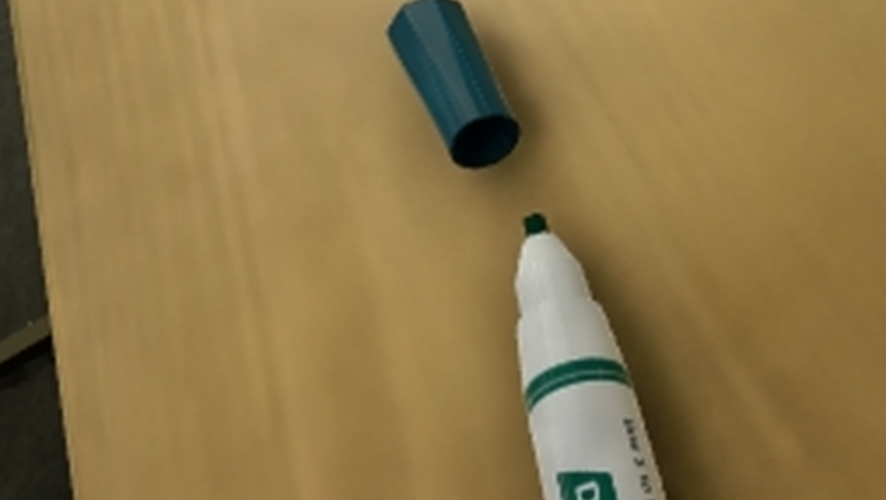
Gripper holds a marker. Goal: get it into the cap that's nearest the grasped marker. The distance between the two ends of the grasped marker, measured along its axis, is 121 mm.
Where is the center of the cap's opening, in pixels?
[485, 142]
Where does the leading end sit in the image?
[534, 214]
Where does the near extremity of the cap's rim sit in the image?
[474, 121]
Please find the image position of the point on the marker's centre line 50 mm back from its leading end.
[595, 454]
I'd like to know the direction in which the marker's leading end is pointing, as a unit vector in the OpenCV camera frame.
[-0.19, -0.81, 0.55]
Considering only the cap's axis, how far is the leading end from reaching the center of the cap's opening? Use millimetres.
18 mm
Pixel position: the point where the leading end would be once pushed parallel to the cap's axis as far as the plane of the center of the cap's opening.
[498, 146]
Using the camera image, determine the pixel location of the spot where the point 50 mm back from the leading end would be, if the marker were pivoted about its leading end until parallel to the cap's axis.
[650, 437]
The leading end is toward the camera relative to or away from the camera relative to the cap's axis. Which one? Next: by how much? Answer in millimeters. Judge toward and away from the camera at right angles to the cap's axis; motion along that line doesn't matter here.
away, 3 mm
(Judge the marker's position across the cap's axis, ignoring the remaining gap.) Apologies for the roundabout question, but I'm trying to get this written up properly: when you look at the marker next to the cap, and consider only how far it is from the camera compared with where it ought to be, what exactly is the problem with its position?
It's too far from the camera
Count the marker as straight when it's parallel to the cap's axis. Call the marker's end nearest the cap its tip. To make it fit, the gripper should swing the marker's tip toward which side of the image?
Left
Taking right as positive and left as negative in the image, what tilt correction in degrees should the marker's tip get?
-10°
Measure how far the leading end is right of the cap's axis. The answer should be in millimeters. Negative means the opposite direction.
2
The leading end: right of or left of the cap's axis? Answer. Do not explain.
right
